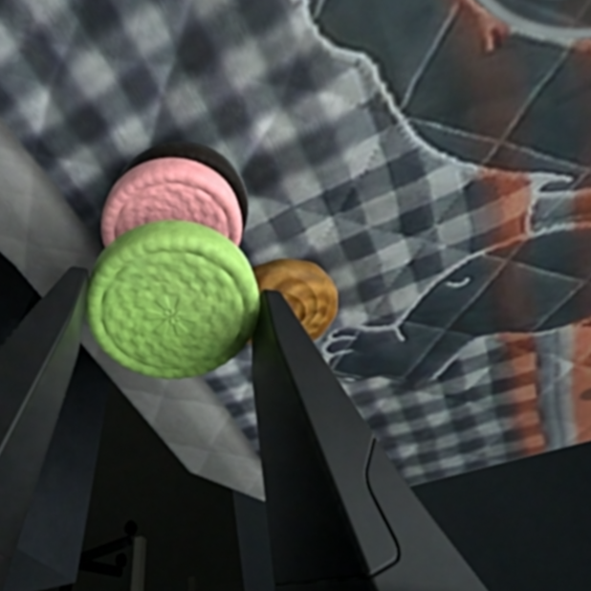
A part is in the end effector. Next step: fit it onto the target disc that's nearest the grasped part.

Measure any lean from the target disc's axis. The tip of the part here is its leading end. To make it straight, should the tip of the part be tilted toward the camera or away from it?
The tip should be tilted 6° toward the camera.
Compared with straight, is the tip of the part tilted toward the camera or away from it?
The tip is tilted 6° away from the camera.
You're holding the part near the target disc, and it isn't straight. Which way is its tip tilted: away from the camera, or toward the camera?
away
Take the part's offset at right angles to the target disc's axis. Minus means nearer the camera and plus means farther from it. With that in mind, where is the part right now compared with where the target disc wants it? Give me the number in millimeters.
+8.2 mm
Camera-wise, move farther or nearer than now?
Nearer
